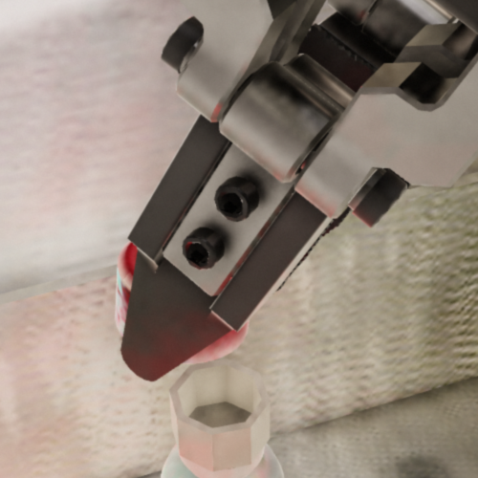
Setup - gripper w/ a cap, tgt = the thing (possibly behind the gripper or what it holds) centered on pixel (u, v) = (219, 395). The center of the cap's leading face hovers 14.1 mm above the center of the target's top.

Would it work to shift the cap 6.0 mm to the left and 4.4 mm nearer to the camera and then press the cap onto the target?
Not yet. That move goes the wrong way. Swing the cap's tail end 7° to the left and 5° nearer to the camera, pivoting on its bottom. Shift the cap 6.0 mm to the right and 4.4 mm nearer to the camera. Then guide it straight on.
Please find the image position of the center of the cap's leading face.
(181, 321)
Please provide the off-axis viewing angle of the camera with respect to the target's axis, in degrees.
42
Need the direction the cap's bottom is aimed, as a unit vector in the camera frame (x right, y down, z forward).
[-0.06, 0.83, 0.55]
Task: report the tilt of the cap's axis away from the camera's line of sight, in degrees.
51
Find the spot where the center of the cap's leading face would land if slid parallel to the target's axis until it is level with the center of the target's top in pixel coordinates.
(184, 378)
